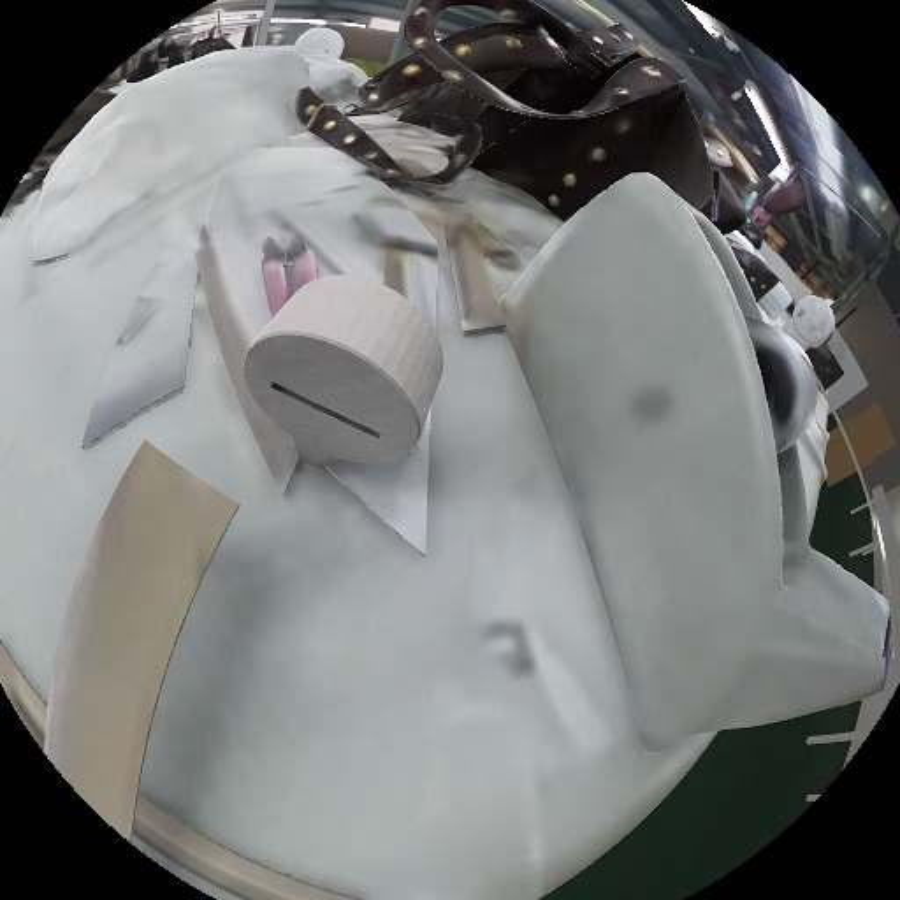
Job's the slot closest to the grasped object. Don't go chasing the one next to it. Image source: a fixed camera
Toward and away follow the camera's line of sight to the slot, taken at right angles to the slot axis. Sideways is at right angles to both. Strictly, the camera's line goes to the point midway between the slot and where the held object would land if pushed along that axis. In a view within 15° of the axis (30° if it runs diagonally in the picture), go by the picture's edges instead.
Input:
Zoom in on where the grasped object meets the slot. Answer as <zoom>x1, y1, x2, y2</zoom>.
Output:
<zoom>0, 290, 500, 790</zoom>
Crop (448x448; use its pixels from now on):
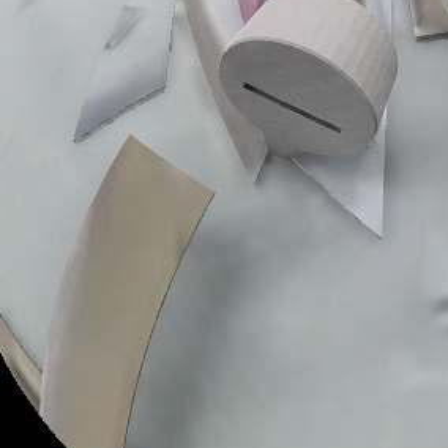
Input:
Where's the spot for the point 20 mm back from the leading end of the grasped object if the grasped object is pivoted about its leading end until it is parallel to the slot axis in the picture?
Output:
(132, 239)
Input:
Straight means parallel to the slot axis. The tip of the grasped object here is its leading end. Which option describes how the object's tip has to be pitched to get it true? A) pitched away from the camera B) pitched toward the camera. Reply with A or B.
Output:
A
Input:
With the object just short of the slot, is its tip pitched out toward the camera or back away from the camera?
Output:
Out toward the camera
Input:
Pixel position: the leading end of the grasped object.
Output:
(170, 160)
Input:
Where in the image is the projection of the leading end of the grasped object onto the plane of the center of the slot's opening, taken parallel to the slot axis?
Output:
(224, 74)
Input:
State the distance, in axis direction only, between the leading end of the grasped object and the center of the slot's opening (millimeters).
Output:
27
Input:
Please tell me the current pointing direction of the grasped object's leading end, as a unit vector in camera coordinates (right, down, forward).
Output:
[0.31, -0.82, 0.48]
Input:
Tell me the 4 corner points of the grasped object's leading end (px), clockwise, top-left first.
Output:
(129, 133), (216, 187), (217, 189), (131, 135)
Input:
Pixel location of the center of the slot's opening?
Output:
(291, 108)
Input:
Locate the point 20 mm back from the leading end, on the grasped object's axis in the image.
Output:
(131, 238)
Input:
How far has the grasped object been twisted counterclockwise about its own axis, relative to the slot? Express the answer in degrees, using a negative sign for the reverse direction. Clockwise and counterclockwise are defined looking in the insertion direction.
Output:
5
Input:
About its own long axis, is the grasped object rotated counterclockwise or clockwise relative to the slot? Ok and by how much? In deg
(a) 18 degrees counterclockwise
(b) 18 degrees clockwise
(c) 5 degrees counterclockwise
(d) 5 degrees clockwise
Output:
c
